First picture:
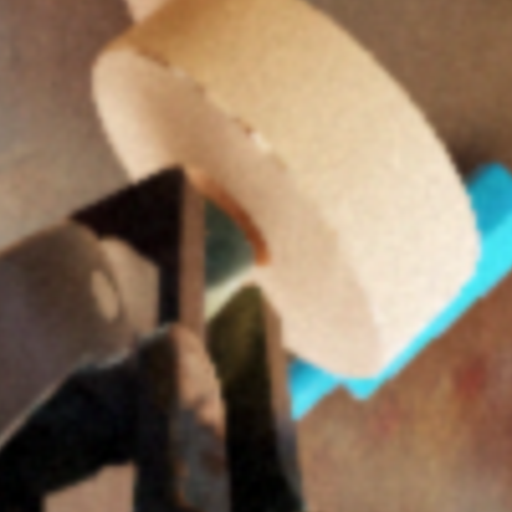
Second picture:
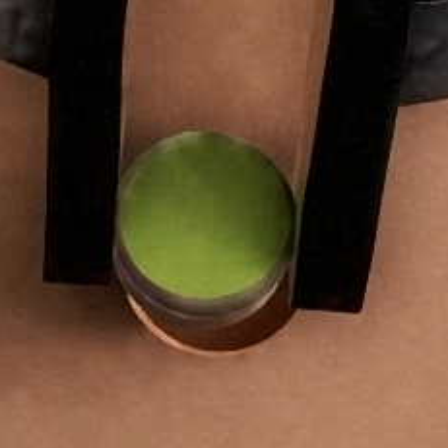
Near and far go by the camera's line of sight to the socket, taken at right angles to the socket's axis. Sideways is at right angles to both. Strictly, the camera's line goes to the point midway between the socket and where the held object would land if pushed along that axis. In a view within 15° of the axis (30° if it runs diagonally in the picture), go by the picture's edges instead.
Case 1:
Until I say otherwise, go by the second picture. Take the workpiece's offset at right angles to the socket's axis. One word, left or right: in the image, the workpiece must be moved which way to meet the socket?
right
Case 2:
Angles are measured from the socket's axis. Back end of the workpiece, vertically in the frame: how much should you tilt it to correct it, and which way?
6.6°, down
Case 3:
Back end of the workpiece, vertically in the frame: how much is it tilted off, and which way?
6.6°, up
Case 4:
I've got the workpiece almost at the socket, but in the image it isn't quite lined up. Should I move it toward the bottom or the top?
bottom
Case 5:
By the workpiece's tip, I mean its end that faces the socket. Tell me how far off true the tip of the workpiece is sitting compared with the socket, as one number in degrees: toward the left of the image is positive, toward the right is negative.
3.5°
